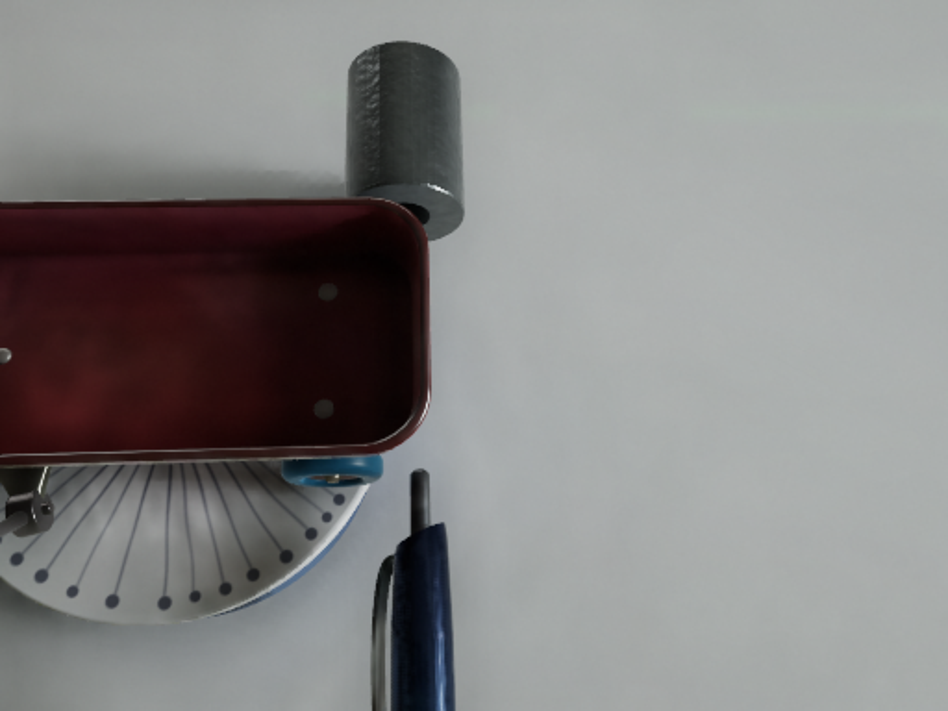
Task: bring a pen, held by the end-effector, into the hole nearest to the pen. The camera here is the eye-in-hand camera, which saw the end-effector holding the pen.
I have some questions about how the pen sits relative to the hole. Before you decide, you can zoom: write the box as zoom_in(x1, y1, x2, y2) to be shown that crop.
zoom_in(190, 140, 760, 710)
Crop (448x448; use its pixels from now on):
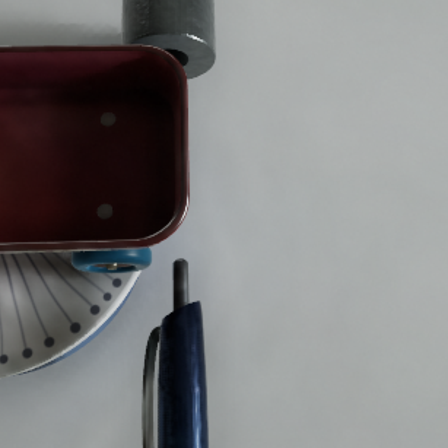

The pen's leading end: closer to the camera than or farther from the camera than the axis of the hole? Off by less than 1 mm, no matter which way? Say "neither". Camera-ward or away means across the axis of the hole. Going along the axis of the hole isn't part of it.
neither

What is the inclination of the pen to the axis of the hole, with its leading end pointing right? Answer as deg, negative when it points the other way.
0

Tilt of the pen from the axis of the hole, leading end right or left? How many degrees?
0°

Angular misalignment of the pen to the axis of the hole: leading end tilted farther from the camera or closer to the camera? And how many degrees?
farther, 8°
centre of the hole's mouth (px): (168, 59)
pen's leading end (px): (180, 259)
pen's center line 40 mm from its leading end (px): (182, 424)
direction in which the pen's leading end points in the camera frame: [-0.05, -0.89, 0.45]
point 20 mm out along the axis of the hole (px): (169, 121)
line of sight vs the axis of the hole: 60°
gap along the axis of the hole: 5.9 cm
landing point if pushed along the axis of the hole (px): (178, 60)
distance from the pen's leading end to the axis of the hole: 0.3 cm
